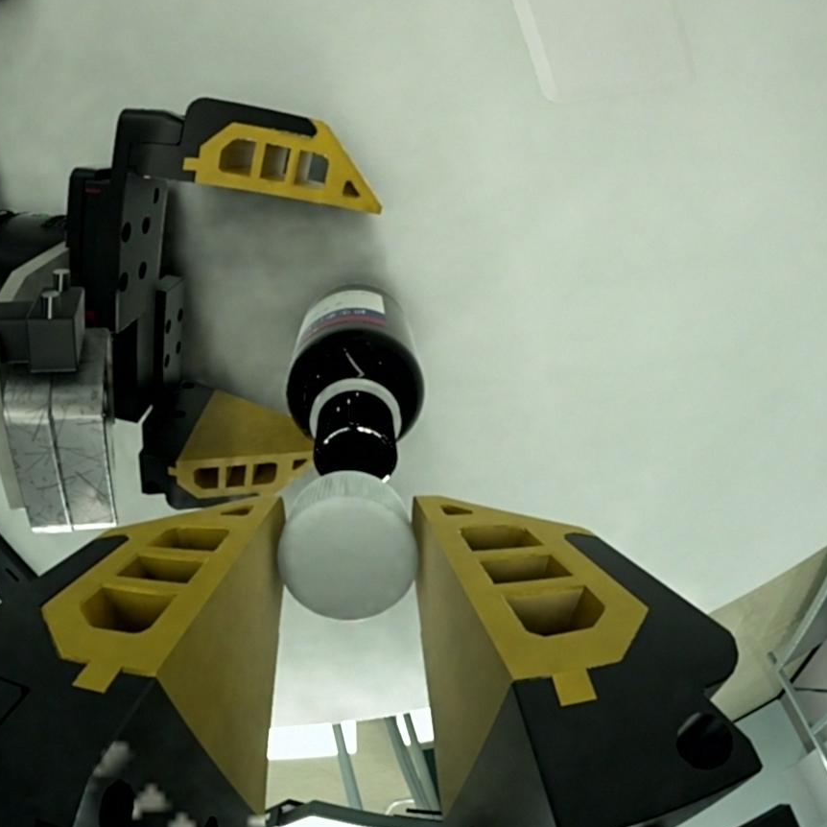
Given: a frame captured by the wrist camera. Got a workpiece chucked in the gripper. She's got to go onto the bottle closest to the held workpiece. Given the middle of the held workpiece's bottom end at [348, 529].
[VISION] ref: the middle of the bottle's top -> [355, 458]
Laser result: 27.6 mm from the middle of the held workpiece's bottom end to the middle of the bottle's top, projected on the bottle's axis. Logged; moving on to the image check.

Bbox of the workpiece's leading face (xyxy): [288, 470, 409, 582]
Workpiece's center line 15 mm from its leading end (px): [347, 554]

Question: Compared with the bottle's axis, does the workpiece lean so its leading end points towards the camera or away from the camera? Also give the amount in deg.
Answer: Away, 24°

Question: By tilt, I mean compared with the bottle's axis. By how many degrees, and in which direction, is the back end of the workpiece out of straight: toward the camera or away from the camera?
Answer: 24°, toward the camera
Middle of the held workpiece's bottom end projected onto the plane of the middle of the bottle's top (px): [349, 458]
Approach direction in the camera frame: [-0.05, -0.46, 0.89]
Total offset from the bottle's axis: 1.6 mm
